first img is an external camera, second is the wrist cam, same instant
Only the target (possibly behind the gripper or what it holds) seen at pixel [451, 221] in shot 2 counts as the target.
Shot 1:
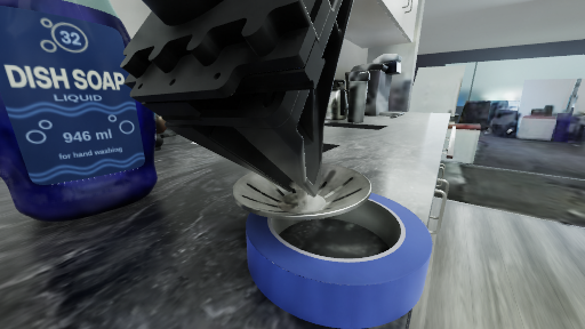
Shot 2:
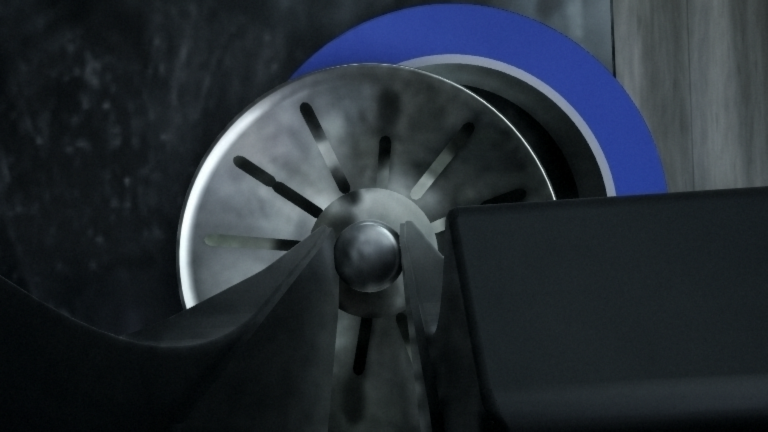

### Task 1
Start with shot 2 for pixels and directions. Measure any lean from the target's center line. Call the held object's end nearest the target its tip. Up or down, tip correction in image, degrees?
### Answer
Down 3°

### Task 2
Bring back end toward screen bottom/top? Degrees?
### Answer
Toward screen top, 3°

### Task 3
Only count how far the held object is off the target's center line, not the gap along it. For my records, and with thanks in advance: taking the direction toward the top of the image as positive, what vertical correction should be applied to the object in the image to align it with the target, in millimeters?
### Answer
+7 mm

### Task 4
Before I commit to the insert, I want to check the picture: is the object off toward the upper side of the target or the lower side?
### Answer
It's off toward the lower side in the picture.

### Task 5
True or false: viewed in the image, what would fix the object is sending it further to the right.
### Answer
True
